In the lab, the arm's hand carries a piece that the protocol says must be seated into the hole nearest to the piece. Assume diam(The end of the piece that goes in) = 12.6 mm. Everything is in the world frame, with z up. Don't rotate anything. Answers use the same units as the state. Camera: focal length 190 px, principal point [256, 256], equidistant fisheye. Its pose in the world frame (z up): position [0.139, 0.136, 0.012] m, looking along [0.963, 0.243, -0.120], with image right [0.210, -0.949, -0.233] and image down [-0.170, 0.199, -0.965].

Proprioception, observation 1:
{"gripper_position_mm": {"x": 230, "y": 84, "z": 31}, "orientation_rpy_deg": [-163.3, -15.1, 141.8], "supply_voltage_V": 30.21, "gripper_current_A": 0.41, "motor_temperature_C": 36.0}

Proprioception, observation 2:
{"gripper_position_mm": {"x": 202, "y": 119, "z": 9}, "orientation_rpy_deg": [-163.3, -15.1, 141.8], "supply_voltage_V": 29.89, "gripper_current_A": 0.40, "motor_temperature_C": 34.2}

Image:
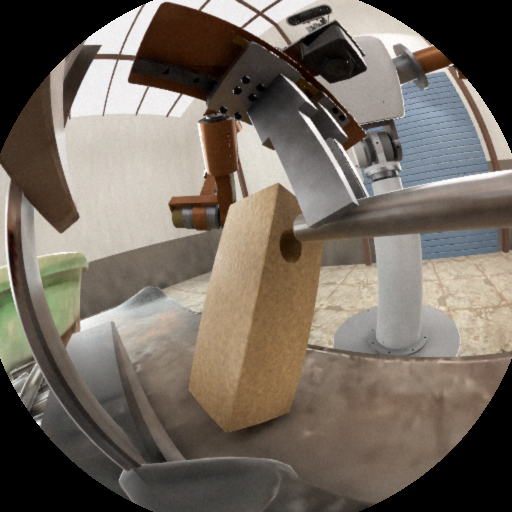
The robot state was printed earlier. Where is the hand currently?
{"x": 202, "y": 119, "z": 9}
